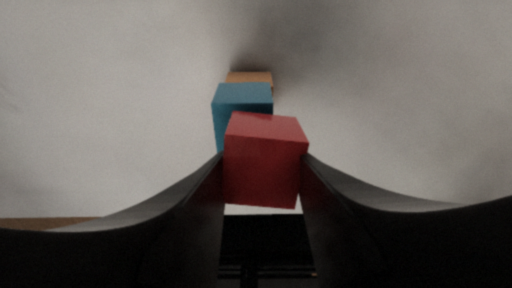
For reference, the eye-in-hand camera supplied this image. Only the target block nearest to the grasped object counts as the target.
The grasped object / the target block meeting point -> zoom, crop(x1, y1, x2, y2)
crop(160, 50, 320, 210)
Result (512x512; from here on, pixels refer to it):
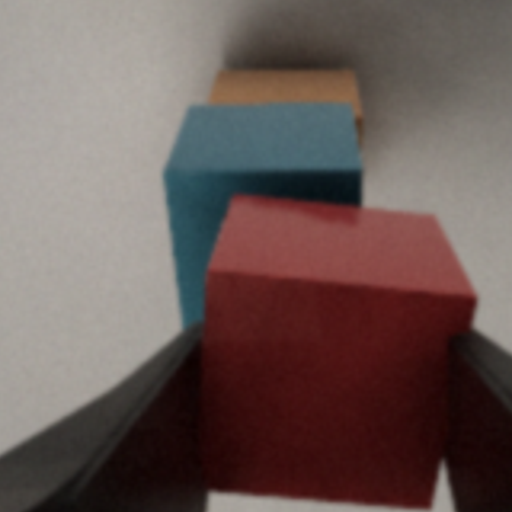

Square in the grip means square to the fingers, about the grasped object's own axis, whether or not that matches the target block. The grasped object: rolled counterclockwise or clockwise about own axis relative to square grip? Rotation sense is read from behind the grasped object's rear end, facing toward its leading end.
clockwise

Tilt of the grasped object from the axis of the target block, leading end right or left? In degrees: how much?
right, 1°

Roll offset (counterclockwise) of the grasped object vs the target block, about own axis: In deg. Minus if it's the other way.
-6

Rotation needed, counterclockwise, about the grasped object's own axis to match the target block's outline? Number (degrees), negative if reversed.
+6

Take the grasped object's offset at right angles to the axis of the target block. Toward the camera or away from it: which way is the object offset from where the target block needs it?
Away

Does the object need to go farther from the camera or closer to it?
Closer to the camera, by 3.6 mm.

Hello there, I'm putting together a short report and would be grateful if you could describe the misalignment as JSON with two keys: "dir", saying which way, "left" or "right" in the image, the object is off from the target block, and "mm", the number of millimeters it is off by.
{"dir": "right", "mm": 12.0}

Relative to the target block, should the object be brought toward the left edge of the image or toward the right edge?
It should be brought toward the left edge.

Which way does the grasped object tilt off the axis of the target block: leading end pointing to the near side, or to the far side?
far side
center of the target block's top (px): (266, 257)
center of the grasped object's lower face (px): (323, 296)
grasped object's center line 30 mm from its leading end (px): (326, 369)
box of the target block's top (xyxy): [161, 169, 364, 333]
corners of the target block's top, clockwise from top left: (161, 170), (364, 169), (357, 332), (182, 333)
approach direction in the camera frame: [0.00, -0.56, 0.83]
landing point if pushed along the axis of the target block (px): (322, 273)
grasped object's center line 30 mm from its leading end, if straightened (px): (327, 394)
